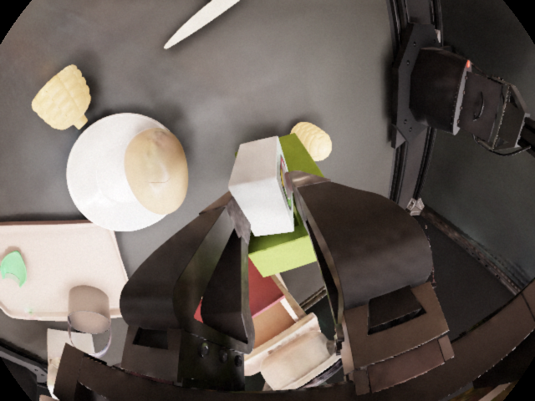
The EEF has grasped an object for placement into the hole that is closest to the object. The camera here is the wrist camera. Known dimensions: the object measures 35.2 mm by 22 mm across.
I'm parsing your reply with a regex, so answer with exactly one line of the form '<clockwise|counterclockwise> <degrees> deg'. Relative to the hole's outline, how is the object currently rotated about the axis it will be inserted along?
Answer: clockwise 14 deg
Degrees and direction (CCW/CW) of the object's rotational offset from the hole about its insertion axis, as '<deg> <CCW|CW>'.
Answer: 14 CW
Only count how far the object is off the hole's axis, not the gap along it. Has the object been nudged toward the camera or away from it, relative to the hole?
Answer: Toward it
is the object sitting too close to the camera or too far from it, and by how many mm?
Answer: too close to the camera, 5.4 mm
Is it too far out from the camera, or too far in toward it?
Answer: Too far in toward the camera, 5.4 mm.
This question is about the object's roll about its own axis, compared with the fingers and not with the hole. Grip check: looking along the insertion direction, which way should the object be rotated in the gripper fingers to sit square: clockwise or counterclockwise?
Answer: Counterclockwise
